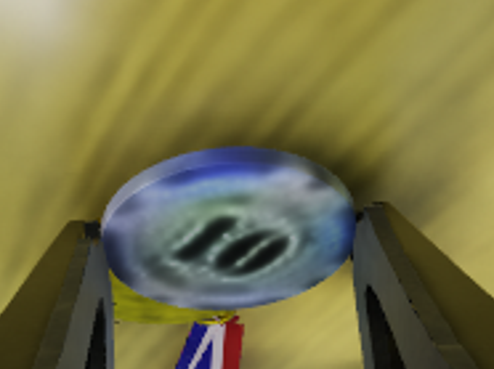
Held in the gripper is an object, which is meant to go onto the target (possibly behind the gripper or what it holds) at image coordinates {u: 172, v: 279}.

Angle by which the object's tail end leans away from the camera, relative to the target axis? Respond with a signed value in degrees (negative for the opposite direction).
-1
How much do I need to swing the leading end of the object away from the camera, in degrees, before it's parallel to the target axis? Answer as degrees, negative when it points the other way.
-1
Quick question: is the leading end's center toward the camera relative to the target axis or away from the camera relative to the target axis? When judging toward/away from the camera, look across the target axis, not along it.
toward
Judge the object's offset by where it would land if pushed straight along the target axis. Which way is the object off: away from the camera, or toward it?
toward
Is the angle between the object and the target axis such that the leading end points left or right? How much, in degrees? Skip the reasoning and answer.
left, 1 deg
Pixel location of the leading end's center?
(229, 229)
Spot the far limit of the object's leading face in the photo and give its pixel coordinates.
(228, 295)
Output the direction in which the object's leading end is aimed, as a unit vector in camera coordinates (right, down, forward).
[-0.08, -0.85, 0.52]
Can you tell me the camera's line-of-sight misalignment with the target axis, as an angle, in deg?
59 deg
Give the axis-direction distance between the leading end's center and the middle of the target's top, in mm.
1.4 mm
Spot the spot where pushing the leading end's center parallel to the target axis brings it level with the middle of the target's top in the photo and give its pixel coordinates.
(228, 222)
